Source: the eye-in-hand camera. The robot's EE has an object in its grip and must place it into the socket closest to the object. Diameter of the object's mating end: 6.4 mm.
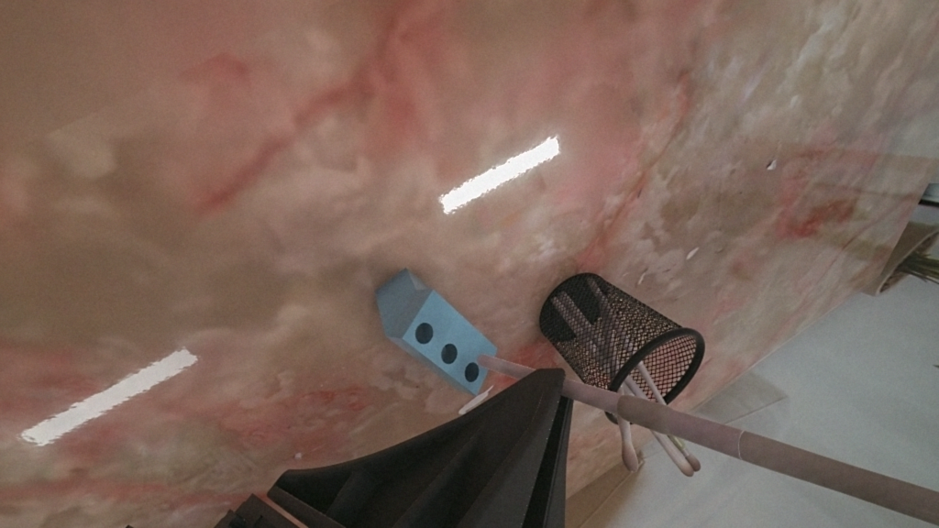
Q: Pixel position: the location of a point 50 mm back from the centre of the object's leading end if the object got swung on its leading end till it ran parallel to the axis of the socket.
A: (560, 373)
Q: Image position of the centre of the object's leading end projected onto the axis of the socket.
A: (473, 358)
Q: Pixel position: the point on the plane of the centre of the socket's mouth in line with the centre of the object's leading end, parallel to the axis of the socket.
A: (455, 354)
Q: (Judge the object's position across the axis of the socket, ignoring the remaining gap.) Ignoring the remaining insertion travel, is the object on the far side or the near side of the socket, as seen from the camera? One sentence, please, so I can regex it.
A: It is on the far side.
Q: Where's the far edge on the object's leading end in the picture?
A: (483, 359)
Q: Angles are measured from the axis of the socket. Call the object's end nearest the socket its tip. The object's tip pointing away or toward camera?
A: away
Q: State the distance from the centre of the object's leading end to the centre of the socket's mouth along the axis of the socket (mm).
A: 20.5 mm
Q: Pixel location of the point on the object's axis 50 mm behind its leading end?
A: (554, 383)
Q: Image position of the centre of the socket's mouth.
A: (449, 353)
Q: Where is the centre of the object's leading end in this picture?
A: (479, 359)
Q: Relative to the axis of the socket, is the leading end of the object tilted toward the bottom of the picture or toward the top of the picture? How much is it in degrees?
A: up, 4.8 degrees
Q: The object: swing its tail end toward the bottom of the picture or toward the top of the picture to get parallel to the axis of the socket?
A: up
